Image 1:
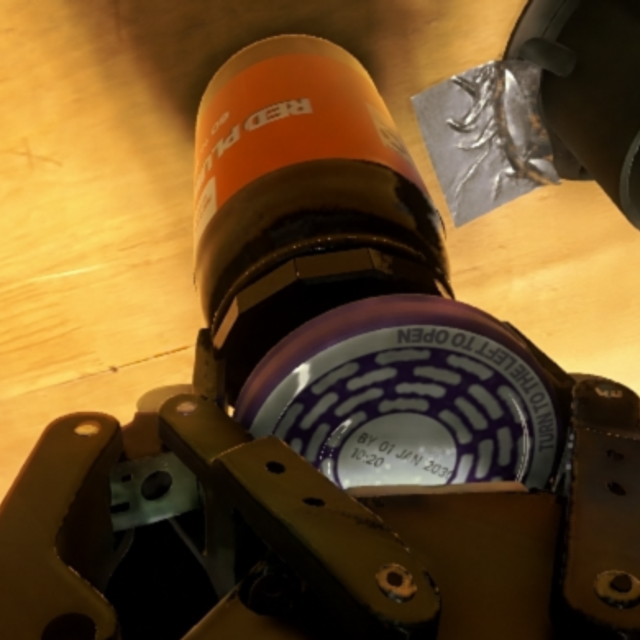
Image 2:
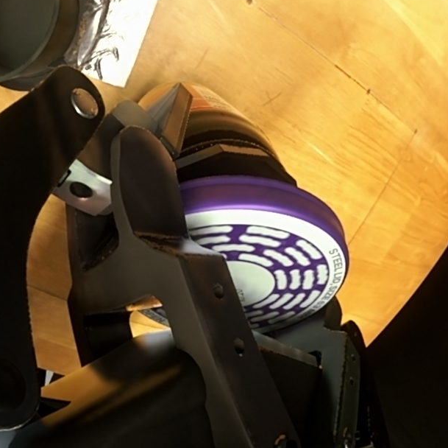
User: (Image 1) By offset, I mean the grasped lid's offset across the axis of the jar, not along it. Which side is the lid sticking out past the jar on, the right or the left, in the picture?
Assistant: right
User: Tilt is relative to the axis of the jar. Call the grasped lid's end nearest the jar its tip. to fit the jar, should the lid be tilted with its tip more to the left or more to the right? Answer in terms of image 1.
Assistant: right
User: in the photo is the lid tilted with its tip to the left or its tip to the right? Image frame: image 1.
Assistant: left
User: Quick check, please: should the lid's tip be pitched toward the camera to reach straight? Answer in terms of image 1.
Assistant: Yes
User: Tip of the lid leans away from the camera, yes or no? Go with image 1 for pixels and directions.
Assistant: Yes
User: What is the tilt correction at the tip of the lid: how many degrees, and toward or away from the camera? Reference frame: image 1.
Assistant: 19° toward the camera
